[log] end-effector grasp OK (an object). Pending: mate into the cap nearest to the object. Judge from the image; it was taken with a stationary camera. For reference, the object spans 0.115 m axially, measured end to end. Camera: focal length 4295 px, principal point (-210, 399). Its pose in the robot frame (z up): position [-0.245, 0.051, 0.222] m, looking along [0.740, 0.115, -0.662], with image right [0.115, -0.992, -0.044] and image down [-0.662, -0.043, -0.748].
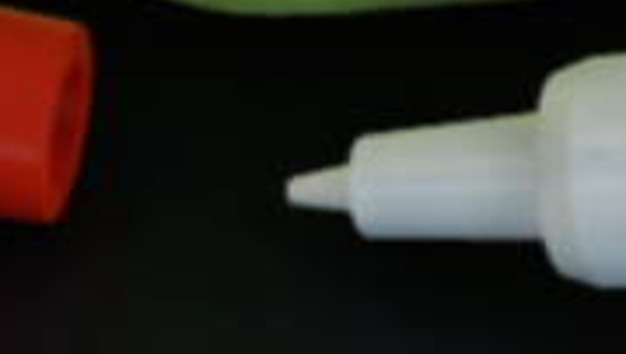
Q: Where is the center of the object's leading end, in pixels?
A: (289, 191)

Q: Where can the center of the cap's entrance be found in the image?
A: (67, 124)

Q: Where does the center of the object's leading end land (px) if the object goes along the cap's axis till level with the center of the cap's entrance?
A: (68, 155)

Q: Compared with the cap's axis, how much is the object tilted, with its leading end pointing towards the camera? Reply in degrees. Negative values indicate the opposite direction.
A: -11

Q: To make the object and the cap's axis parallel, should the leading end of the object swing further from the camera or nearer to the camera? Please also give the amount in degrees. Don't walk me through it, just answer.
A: 11 degrees nearer

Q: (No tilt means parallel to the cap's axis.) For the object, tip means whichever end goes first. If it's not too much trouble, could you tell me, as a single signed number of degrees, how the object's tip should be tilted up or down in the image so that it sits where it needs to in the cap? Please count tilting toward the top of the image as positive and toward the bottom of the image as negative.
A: +12°

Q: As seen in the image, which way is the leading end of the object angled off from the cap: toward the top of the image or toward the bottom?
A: bottom

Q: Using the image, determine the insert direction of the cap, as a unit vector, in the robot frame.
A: [0.19, 0.98, 0.00]

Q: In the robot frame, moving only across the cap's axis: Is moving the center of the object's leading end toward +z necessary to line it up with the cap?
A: Yes

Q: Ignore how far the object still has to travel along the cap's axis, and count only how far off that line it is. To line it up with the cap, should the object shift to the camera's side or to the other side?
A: the camera's side

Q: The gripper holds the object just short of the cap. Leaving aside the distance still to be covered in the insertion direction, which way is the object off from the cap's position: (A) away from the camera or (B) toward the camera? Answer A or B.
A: A

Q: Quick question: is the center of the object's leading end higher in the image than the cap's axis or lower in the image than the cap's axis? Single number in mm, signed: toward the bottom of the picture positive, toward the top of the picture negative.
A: 2.5

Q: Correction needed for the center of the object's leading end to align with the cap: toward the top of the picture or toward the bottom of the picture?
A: Up
